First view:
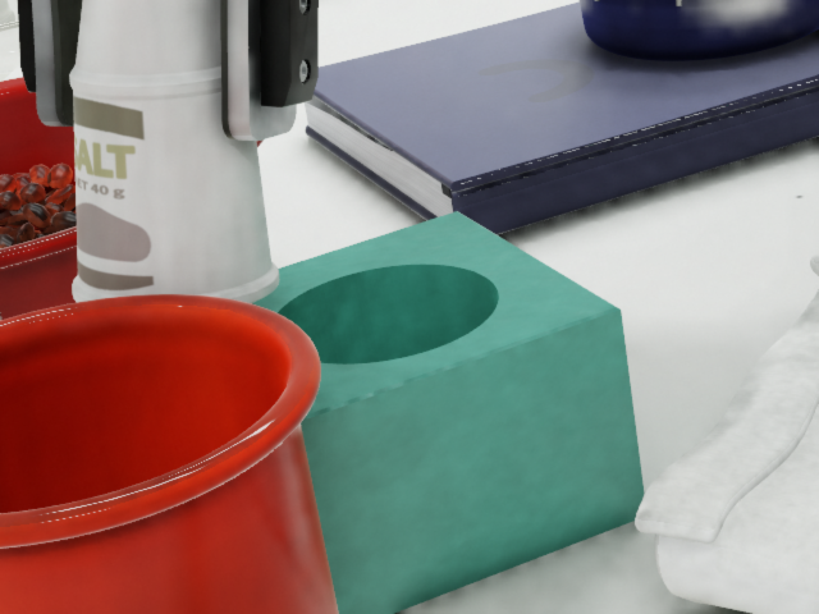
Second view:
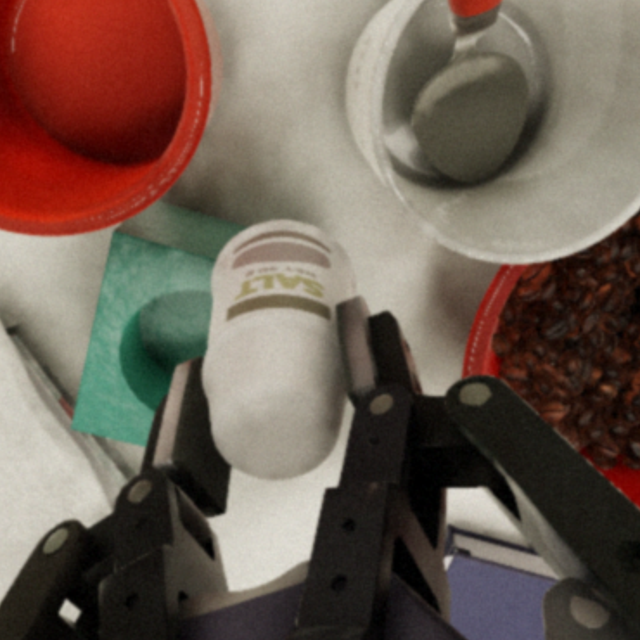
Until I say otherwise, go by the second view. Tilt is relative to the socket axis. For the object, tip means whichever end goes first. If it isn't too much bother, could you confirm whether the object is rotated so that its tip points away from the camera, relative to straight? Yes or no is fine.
No

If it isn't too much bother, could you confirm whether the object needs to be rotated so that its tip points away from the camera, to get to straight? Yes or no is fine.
Yes

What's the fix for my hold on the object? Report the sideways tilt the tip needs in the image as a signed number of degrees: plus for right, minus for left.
3°

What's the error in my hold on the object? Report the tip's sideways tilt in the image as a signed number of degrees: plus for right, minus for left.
-3°

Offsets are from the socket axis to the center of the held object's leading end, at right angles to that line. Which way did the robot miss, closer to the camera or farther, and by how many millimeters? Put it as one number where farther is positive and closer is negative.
-38.8 mm

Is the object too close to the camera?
Yes.

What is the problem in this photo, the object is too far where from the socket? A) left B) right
B

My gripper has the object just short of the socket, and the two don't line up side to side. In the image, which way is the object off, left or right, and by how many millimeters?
Right, 22.1 mm

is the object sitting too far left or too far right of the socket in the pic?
too far right
